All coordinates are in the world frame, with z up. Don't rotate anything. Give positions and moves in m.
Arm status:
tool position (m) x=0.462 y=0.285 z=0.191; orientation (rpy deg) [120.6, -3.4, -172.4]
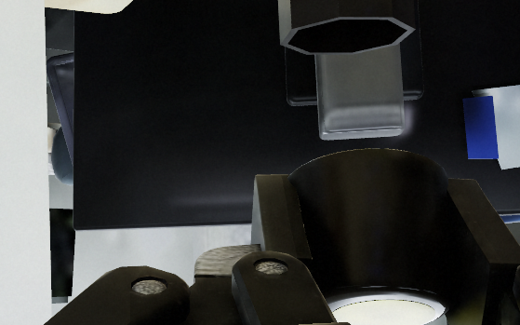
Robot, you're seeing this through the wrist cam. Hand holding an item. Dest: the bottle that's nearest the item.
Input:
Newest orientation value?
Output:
[120.6, -3.4, -172.4]
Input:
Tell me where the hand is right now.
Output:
x=0.462 y=0.285 z=0.191
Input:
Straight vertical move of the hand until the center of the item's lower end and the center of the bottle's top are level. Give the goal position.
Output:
x=0.462 y=0.285 z=0.162
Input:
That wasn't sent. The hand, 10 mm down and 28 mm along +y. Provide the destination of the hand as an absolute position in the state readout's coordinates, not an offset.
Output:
x=0.462 y=0.313 z=0.181
